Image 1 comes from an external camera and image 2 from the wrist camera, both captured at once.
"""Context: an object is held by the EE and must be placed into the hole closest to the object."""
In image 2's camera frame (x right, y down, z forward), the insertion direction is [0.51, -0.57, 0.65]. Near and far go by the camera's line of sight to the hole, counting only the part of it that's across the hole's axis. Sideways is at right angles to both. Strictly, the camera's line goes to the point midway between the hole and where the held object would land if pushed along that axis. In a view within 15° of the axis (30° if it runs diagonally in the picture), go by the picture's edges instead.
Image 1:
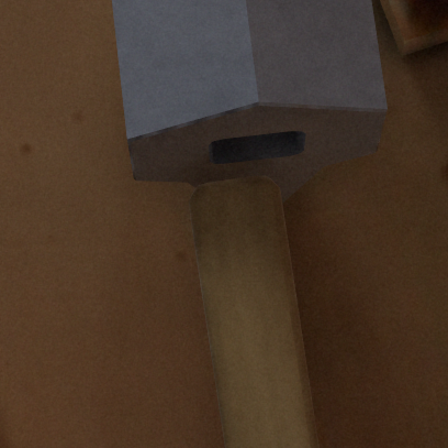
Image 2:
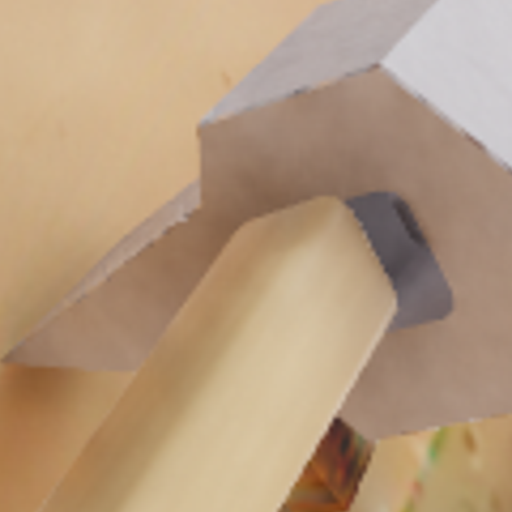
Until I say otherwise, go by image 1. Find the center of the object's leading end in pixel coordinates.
(233, 191)

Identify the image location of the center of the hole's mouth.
(257, 147)

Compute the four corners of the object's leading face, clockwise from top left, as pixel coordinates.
(190, 183), (274, 171), (274, 200), (192, 211)

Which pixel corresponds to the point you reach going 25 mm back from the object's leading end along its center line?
(249, 302)

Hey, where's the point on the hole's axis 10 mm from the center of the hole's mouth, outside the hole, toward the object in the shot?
(262, 192)

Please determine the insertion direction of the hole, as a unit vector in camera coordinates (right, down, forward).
[-0.12, -0.95, 0.28]

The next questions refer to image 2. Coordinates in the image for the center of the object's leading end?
(323, 259)

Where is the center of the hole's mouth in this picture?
(373, 265)

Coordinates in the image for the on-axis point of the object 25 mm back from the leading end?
(260, 356)

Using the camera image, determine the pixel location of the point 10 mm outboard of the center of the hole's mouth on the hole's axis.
(343, 302)

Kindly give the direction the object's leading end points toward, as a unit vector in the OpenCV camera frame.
[0.41, -0.57, 0.71]

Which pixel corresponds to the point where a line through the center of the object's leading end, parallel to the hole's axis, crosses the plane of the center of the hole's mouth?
(350, 227)

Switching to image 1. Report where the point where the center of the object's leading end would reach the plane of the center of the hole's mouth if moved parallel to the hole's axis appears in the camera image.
(228, 151)

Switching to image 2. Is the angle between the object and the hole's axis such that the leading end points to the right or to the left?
left

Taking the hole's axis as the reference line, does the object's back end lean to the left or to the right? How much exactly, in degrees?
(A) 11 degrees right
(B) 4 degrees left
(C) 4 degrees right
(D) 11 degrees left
C

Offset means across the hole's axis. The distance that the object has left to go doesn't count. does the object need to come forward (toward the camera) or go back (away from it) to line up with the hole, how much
back, 2.5 mm

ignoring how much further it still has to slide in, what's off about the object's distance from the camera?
it's too close

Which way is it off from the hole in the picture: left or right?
Left

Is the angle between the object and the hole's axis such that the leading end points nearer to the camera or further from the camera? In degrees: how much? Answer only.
5 degrees further

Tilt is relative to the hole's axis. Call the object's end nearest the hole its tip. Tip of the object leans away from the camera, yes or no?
Yes
